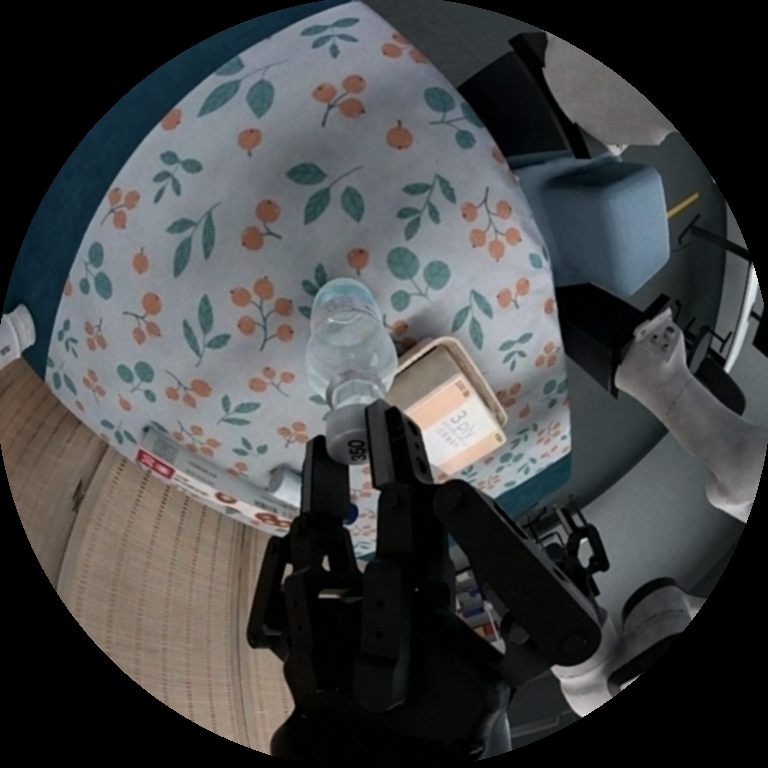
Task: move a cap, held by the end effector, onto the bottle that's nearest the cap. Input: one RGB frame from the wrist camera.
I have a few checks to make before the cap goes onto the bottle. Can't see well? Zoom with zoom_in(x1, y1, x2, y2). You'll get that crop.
zoom_in(310, 380, 430, 500)
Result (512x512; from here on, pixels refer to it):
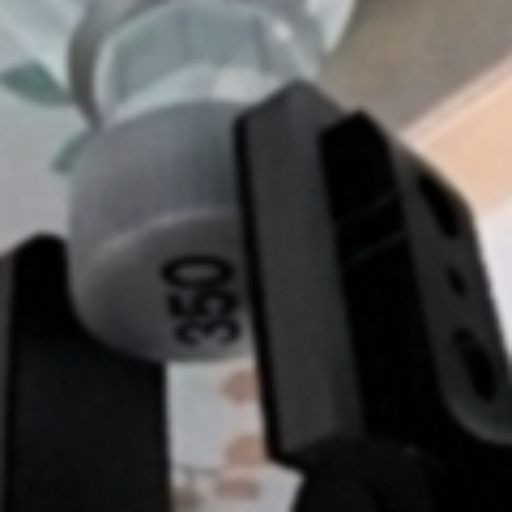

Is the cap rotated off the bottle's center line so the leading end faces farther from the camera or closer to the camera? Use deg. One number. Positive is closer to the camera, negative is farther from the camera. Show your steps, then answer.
Leading end at x=200, y=188
10 mm back along its center line: x=210, y=263
If it were straight, that would be at x=210, y=255
The difference has a component of 8.7 px farther from the camera
At about 6.34 px/mm, that's 8.7 / 6.34 = 1.4 mm
Its back end leans asin(1.4 / 10) = 8° that way, so its leading end points closer to the camera
Answer: 8
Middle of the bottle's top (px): x=209, y=145
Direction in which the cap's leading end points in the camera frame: [-0.17, -0.69, 0.70]
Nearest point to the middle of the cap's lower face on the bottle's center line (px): x=216, y=184
